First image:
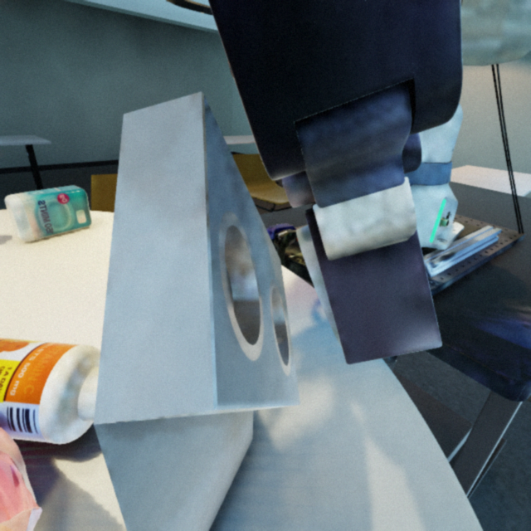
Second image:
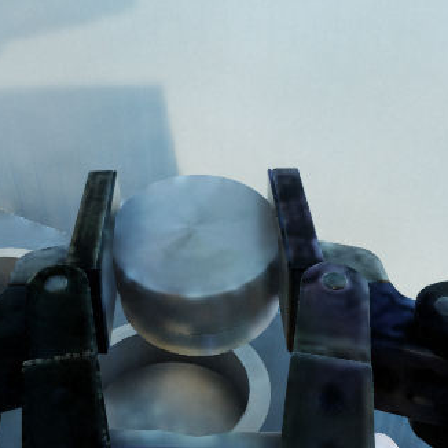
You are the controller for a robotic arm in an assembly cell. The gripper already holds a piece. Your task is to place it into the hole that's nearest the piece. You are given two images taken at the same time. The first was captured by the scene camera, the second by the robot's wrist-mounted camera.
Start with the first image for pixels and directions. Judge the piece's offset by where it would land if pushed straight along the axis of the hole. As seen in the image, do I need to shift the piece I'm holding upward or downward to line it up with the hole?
upward
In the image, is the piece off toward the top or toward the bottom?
Bottom
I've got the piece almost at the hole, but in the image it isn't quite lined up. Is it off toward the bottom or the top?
bottom
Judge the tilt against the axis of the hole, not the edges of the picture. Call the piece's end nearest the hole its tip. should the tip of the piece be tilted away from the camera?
no
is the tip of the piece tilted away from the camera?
yes
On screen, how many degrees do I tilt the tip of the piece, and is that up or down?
11°, up
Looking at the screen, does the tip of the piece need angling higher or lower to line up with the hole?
Higher
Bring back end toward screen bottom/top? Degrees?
Toward screen bottom, 11°
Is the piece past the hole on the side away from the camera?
No
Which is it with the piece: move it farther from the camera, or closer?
Move it farther from the camera, 9.4 mm.
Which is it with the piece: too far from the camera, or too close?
Too close to the camera, 9.4 mm.
